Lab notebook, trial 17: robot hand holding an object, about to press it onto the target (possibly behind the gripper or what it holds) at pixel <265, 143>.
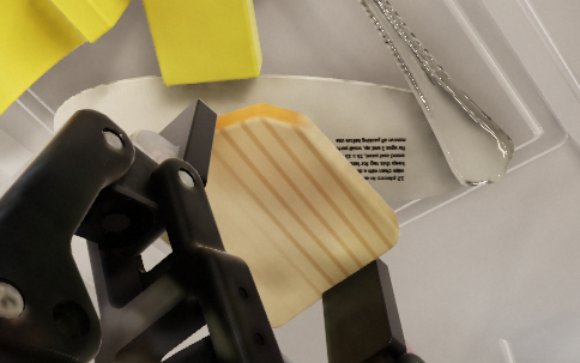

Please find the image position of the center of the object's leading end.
x=267, y=209
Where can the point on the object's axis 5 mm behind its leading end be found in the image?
x=265, y=219
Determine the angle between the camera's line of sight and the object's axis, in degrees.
39.2
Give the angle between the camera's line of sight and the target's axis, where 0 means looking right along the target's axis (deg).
33.8
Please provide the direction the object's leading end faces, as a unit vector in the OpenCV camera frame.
[0.07, -0.53, 0.85]
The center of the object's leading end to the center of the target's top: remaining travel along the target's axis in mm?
40 mm
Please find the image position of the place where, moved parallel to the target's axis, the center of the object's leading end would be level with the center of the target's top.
x=277, y=137
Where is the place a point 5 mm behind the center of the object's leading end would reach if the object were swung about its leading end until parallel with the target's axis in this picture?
x=265, y=219
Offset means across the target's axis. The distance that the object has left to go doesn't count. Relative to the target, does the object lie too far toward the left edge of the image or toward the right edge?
It lies too far toward the right edge.
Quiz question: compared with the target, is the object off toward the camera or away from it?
Toward it
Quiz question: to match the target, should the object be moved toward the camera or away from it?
Away from it
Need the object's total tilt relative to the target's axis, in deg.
1.3
